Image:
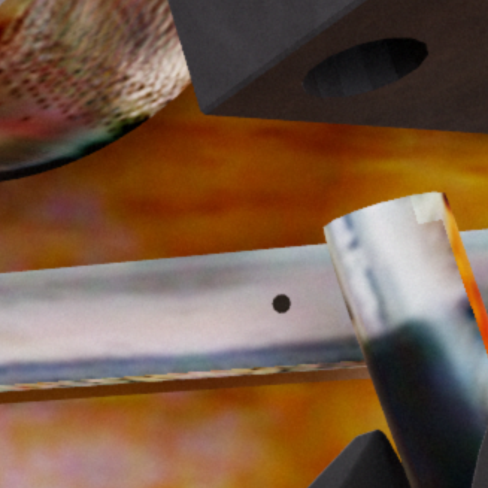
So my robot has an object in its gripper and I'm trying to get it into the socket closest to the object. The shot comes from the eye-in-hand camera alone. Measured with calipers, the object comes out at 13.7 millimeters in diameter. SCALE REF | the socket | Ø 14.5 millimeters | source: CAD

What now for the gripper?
Swing the object's rear end 5° nearer to the camera, pivoting on its leading end. Move the object 2.7 mm to the right and 3.7 mm further from the camera. Then slide it straight in.
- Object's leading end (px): [384, 209]
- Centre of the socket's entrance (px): [365, 68]
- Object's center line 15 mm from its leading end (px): [428, 347]
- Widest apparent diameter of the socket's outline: 131 px
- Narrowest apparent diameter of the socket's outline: 47 px
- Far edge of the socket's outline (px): [371, 90]
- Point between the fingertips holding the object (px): [465, 455]
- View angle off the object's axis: 81°
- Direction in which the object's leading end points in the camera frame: [-0.31, -0.95, 0.06]
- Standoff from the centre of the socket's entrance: 16.6 mm
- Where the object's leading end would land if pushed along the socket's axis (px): [337, 64]
